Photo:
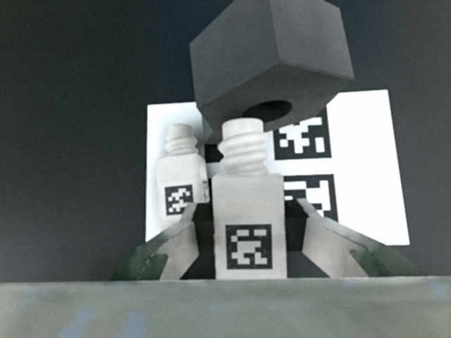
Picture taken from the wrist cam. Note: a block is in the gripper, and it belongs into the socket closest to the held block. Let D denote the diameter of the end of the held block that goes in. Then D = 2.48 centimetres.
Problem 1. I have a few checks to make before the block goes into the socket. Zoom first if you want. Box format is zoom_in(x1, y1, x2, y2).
zoom_in(90, 50, 370, 330)
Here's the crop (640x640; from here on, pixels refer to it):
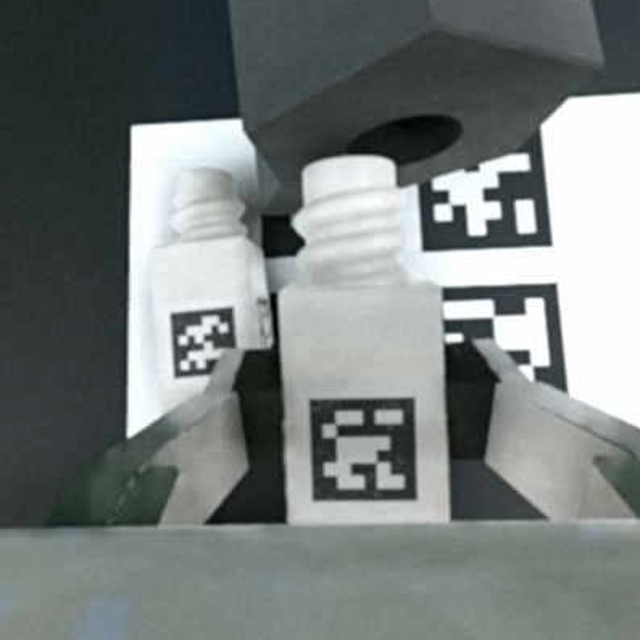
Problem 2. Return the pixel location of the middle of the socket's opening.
[401, 146]
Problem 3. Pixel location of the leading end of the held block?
[347, 168]
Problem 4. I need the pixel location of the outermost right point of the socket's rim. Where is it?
[462, 133]
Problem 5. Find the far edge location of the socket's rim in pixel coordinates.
[400, 166]
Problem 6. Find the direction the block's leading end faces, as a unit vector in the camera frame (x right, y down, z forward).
[-0.05, -1.00, -0.03]
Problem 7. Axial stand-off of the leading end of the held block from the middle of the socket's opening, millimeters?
4 mm
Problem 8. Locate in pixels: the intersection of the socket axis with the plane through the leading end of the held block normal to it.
[403, 163]
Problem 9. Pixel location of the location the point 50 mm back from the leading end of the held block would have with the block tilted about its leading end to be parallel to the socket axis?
[378, 398]
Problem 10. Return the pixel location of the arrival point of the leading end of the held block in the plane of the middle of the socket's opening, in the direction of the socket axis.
[345, 150]
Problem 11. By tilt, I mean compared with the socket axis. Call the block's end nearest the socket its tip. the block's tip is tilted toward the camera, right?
yes
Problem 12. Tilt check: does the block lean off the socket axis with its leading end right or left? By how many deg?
right, 6 deg
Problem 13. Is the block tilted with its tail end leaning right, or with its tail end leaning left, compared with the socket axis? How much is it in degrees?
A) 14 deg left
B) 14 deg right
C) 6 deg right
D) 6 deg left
D
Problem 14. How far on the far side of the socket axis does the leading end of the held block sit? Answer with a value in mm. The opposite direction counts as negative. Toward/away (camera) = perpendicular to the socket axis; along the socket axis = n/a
-4
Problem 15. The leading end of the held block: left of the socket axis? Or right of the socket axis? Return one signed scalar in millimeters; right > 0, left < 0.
-12
